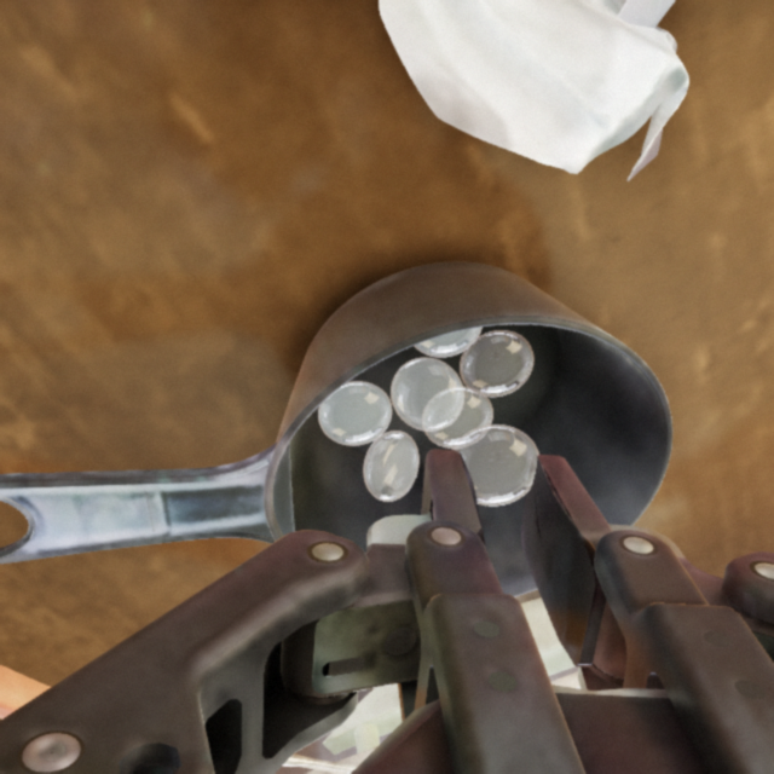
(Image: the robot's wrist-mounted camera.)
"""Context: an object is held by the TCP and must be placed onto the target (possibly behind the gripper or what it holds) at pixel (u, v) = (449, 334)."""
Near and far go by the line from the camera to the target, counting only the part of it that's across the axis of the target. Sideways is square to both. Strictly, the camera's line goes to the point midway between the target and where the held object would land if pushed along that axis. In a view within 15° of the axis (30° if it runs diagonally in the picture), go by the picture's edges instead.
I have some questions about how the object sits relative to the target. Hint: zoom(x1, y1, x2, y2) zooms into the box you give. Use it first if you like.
zoom(300, 260, 610, 570)
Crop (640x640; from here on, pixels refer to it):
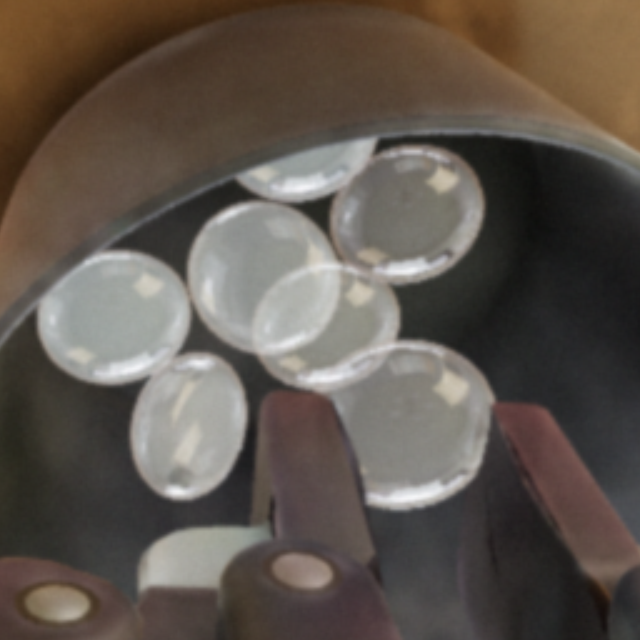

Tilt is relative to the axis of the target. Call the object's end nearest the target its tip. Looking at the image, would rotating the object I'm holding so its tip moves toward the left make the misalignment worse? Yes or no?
No

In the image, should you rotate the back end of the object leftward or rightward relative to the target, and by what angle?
Rightward, 5°

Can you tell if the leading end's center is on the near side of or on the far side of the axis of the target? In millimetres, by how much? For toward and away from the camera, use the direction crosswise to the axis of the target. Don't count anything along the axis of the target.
Far side, 10 mm

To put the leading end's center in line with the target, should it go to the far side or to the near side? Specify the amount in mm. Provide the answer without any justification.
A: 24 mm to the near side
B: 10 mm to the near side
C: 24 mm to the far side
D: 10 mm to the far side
B

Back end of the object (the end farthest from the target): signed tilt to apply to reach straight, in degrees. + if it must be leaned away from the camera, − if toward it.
10°

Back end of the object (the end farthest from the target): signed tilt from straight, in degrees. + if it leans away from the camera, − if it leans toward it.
-10°

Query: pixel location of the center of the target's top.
x=309, y=154

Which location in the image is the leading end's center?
x=396, y=405

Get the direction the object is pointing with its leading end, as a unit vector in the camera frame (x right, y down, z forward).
[-0.01, -0.51, 0.86]

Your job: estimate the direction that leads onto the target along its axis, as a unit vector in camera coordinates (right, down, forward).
[-0.16, -0.60, 0.79]

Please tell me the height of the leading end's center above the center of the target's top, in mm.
33 mm

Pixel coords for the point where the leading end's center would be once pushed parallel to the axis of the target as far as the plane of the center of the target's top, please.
x=323, y=220

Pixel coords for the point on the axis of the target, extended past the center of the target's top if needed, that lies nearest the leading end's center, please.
x=383, y=336
